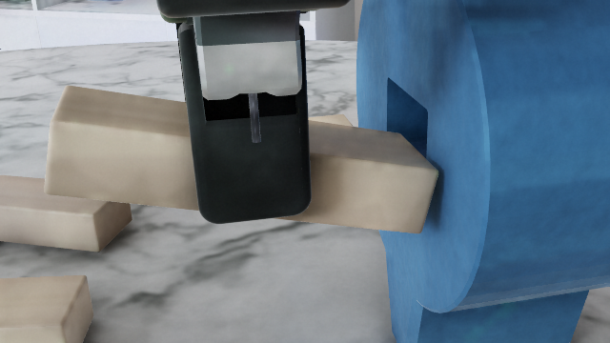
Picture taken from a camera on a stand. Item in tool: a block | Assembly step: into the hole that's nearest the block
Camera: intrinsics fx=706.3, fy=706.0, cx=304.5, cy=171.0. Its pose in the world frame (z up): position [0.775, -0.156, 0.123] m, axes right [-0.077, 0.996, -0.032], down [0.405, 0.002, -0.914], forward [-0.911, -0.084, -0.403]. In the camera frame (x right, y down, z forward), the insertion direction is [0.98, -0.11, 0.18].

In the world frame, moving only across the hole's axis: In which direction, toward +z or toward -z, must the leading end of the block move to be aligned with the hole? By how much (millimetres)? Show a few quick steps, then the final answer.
Move toward the bottom of the picture ≈ -12.2 mm, along [0.39, 0.11, -0.92]
Move away from the viewer ≈ 8.2 mm, along [-0.88, -0.26, -0.40]
z: -12.2 × -0.92 + 8.2 × -0.4 = 7.9 mm
Answer: +z, 7.9 mm
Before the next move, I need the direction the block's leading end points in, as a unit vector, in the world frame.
[-0.26, 0.93, -0.25]
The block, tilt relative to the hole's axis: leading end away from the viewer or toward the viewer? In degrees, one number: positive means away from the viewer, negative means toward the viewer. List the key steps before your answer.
If it were straight, the block would be seen about 71° from end-on
It's seen about 66° from end-on
Its back end leans 71 - 66 = 5° toward the viewer, so its leading end points away from the viewer
Answer: 5
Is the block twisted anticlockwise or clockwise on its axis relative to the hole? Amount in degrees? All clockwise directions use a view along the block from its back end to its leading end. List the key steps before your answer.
Across its leading end, its midline runs from (403,211) to (419,150)
Matched to the hole, that would run from (402,210) to (420,150)
So it's rolled about 1° anticlockwise
Answer: anticlockwise, 1 degree
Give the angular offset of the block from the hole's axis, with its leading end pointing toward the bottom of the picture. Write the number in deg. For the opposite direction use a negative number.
13
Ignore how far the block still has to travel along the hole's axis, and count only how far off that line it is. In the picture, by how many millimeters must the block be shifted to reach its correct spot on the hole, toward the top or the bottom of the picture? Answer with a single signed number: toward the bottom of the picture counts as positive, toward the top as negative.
-12.2 mm
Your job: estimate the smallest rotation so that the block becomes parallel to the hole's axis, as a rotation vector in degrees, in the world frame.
[14, 4, 1]
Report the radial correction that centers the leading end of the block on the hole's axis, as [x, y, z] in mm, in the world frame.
[-11.9, -3.5, 7.9]
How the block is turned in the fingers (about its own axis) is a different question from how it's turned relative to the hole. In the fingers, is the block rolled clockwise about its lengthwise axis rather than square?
no
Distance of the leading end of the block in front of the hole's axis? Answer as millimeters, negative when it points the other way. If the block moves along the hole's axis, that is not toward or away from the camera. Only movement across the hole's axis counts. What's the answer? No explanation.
8.2
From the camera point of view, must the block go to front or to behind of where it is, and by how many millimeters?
To behind, 8.2 mm
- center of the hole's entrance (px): (405,128)
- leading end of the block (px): (411,181)
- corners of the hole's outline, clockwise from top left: (387,76), (428,110), (425,185), (386,142)
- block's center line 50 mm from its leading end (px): (186,152)
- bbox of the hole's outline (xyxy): [386, 76, 428, 185]
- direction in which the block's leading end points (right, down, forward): [0.96, 0.12, 0.26]
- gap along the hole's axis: 2.7 mm
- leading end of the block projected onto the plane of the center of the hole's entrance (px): (423,179)
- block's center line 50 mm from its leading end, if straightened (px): (184,208)
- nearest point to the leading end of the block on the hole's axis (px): (394,129)
